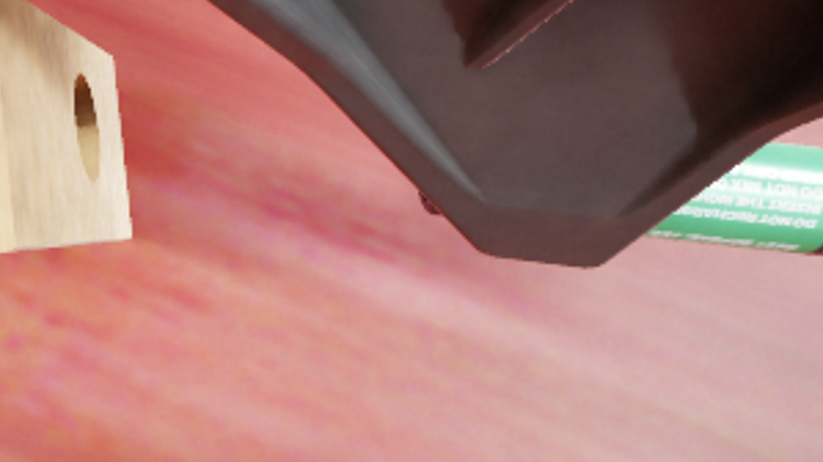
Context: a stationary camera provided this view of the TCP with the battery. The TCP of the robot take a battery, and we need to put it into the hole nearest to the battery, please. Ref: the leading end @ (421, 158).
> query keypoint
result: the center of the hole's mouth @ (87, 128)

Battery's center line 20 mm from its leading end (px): (629, 181)
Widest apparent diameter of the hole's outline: 112 px
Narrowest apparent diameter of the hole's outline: 22 px
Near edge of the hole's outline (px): (75, 128)
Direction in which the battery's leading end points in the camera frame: [-0.99, -0.10, -0.08]
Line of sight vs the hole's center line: 78 deg
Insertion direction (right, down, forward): [-0.97, 0.11, 0.20]
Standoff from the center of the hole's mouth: 31.2 mm
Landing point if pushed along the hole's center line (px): (92, 195)
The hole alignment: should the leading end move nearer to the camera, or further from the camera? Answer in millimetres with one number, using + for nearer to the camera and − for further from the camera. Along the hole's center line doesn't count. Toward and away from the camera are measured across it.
-1.4
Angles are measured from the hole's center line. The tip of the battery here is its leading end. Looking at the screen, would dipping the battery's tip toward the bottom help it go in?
Yes
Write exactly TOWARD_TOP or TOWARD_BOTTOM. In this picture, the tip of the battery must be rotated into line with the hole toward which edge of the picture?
TOWARD_BOTTOM
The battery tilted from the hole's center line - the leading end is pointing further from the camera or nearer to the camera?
Nearer
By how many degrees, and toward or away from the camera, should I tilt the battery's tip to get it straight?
16 degrees, away from the camera.
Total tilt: 20 deg
